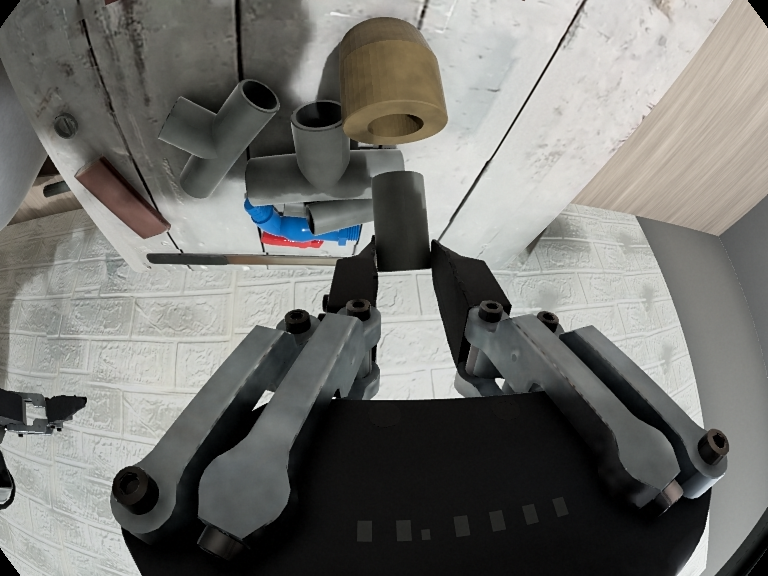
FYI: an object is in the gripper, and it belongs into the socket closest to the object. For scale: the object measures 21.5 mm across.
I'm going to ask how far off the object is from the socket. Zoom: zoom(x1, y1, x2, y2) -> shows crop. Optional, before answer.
zoom(270, 70, 520, 320)
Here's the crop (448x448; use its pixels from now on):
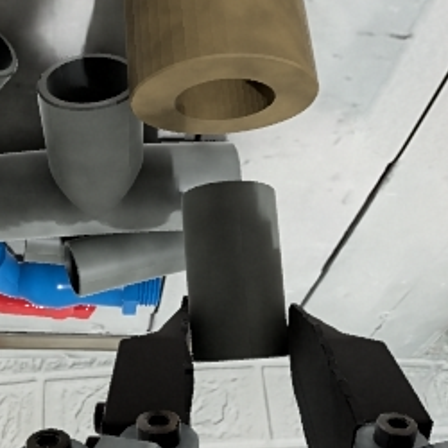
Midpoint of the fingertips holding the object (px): [236, 310]

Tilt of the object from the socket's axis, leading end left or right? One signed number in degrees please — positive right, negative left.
+1
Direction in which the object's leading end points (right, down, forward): [-0.07, -1.00, -0.06]
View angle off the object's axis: 74 degrees
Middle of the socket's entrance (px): [224, 100]
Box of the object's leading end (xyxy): [180, 179, 274, 206]

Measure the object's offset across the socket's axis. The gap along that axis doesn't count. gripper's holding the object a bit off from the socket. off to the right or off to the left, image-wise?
to the left
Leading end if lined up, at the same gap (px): [234, 194]
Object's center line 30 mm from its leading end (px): [238, 323]
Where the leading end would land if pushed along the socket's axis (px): [218, 100]
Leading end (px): [227, 194]
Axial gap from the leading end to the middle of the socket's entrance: 24 mm
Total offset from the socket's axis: 2 mm
